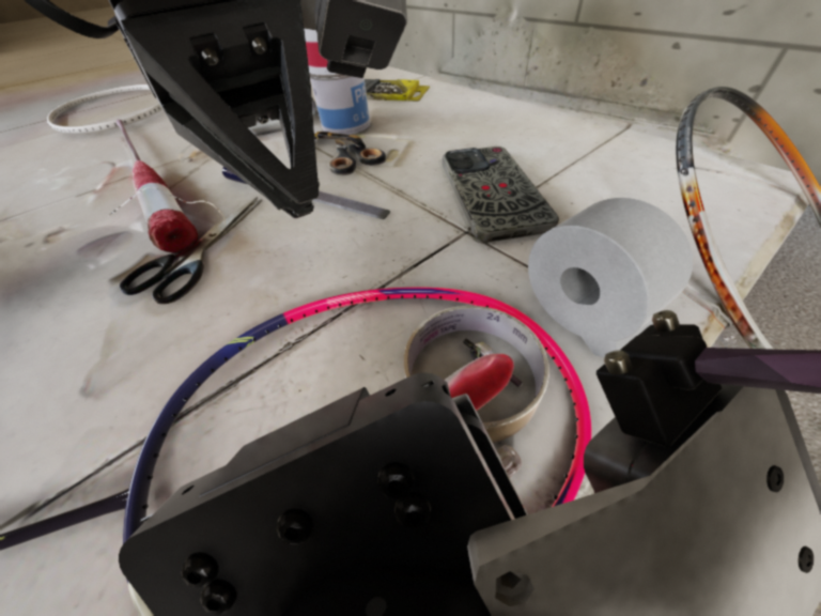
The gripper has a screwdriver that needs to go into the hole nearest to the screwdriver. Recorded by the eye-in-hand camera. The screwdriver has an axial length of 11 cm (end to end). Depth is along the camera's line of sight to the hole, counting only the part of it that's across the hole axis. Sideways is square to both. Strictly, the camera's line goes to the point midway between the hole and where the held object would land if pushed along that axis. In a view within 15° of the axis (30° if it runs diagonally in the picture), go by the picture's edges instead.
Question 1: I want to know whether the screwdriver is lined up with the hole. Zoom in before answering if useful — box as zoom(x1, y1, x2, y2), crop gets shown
zoom(400, 170, 650, 420)
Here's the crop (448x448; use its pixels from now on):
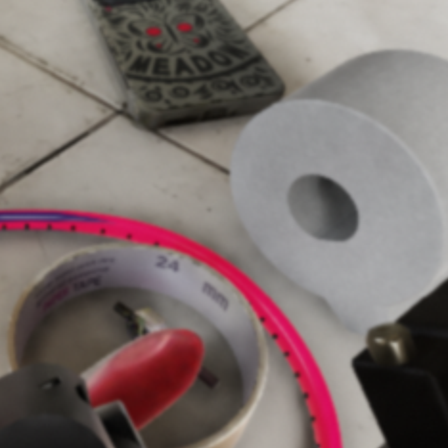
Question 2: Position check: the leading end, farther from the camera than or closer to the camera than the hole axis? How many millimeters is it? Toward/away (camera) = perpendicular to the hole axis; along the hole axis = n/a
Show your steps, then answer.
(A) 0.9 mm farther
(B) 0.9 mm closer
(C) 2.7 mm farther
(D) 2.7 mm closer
Leading end at (197, 339), hole at (321, 209)
Gap along the axis ≈ 69.2 mm
Pushed straight in, it lands at (346, 227)
Its miss has a component of 6.2 px closer to the camera
Scale that way ≈ 2.31 px/mm
Offset = 6.2 / 2.31 = 2.7 mm
=> D
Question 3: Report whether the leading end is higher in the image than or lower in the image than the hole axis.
Lower
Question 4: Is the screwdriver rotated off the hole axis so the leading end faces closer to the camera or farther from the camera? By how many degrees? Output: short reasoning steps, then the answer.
Leading end at (197, 339)
30 mm back along its center line: (116, 396)
If it were straight, that would be at (119, 398)
The difference has a component of 2.1 px farther from the camera
At about 1.29 px/mm, that's 2.1 / 1.29 = 1.6 mm
Its rear end leans asin(1.6 / 30) = 3° that way, so its leading end points closer to the camera
=> 3 degrees closer
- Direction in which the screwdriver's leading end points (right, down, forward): [0.83, -0.48, 0.29]
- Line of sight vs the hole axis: 46 degrees
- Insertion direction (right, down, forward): [0.81, -0.48, 0.35]
